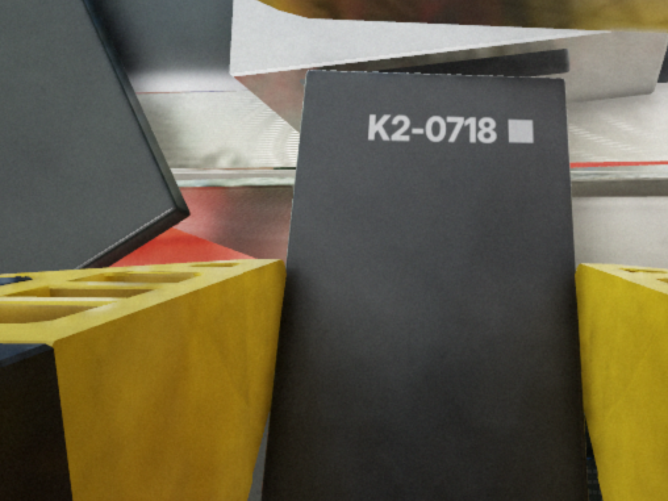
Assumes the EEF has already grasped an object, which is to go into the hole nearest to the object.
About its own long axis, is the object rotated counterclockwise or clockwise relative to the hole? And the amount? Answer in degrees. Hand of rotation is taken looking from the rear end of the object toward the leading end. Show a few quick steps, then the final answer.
Across its leading end, its midline runs from (308, 76) to (562, 84)
Matched to the hole, that would run from (314, 88) to (564, 72)
So it's rolled about 12° clockwise
Answer: 12° clockwise
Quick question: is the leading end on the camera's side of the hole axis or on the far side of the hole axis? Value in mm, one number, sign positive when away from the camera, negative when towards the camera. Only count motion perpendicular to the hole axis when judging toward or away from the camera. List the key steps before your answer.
Leading end at (437, 80), hole at (436, 75)
Gap along the axis ≈ 3.1 mm
Pushed straight in, it lands at (436, 64)
Its miss has a component of 11.7 px towards the camera
Scale that way ≈ 2.29 px/mm
Offset = 11.7 / 2.29 = 5.1 mm
Answer: -5.1
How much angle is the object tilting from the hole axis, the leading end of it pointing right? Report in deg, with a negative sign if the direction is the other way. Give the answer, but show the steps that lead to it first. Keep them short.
Leading end at (437, 80)
50 mm back along its center line: (429, 385)
If it were straight, that would be at (452, 384)
The difference has a component of 22.8 px left
At about 6.73 px/mm, that's 22.8 / 6.73 = 3.4 mm
Its rear end leans asin(3.4 / 50) = 4° that way, so its leading end points right
Answer: 4
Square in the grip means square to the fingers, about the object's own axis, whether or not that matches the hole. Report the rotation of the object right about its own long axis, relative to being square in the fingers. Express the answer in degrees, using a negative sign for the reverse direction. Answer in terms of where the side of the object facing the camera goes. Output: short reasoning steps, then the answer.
Across its leading end, its midline runs from (308, 76) to (562, 84)
Square in the fingers, that would run from (308, 75) to (562, 85)
So it's rolled about 1° left
Answer: -1
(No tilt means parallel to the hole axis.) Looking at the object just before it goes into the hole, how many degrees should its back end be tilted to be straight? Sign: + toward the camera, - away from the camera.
-4°
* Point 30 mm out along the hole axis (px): (444, 238)
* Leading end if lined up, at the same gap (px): (437, 91)
